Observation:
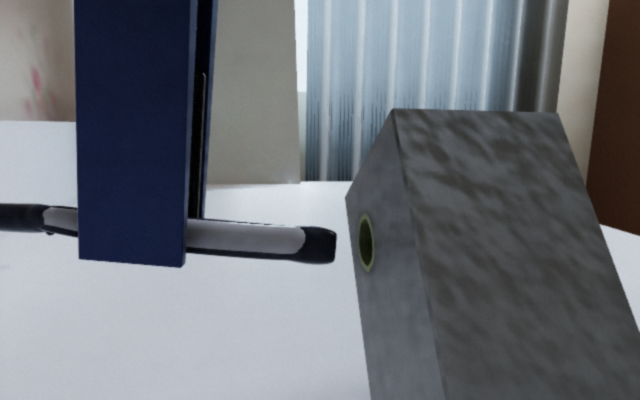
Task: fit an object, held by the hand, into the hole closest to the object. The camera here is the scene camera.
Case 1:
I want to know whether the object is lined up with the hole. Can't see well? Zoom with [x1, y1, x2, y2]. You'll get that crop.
[200, 120, 410, 330]
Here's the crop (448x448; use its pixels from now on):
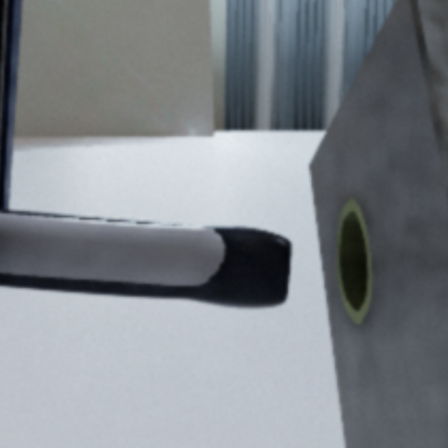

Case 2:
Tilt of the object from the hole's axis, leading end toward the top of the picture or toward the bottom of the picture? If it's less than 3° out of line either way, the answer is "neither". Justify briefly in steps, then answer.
Leading end at (289, 272)
30 mm back along its center line: (63, 249)
If it were straight, that would be at (57, 280)
The difference has a component of 30.9 px toward the top of the picture
At about 7.79 px/mm, that's 30.9 / 7.79 = 4.0 mm
Its rear end leans asin(4.0 / 30) = 8° that way, so its leading end points toward the bottom of the picture
Answer: down

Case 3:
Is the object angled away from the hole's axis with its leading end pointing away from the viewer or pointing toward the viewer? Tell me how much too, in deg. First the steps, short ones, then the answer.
If it were straight, the object would be seen about 77° from end-on
It's seen about 87° from end-on
Its rear end leans 87 - 77 = 10° away from the viewer, so its leading end points toward the viewer
Answer: 10° toward

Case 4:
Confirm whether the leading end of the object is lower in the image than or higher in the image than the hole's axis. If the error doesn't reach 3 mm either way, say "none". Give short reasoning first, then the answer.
Leading end at (289, 272), hole at (353, 261)
Gap along the axis ≈ 7.2 mm
Pushed straight in, it lands at (341, 270)
Its miss has a component of 8.6 px toward the bottom of the picture
Scale that way ≈ 7.68 px/mm
Offset = 8.6 / 7.68 = 1.1 mm
Answer: none

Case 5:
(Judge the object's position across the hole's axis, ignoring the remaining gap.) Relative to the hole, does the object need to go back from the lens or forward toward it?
Forward toward the lens, 5.6 mm.

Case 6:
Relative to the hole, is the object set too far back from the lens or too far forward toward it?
Too far back from the lens, 5.6 mm.

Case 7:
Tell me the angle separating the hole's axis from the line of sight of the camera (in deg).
73

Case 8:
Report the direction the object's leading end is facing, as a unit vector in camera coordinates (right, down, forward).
[1.00, 0.10, 0.01]

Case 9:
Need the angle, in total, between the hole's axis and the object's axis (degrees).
13
